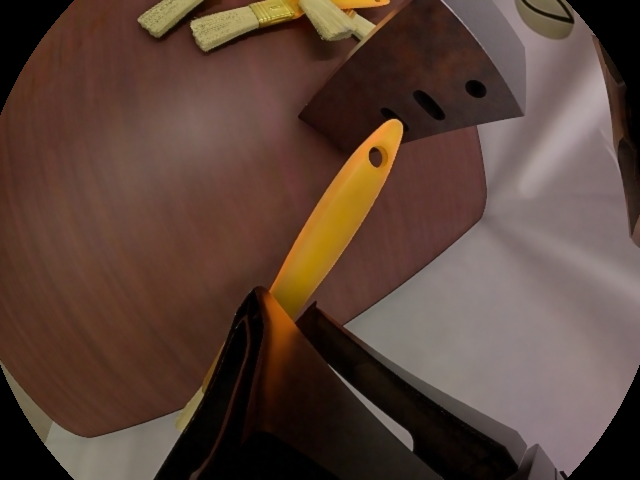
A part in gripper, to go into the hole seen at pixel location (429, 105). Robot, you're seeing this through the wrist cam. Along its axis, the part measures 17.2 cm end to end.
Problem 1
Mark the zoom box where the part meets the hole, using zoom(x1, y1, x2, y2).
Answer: zoom(300, 40, 530, 270)
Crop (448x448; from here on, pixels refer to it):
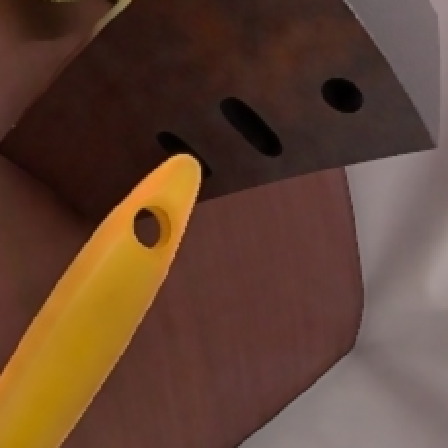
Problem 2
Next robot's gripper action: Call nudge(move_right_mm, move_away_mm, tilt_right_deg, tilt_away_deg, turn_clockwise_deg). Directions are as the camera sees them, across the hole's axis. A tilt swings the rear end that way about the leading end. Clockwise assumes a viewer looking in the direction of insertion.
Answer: nudge(8.0, 1.0, 4, -6, 0)
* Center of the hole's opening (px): (252, 128)
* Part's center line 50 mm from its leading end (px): (48, 385)
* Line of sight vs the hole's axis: 46°
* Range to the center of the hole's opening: 10.2 cm
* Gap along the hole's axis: 16 mm
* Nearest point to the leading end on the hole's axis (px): (227, 181)
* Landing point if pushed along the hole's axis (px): (218, 106)
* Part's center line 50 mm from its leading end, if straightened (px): (63, 394)
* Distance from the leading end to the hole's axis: 8 mm
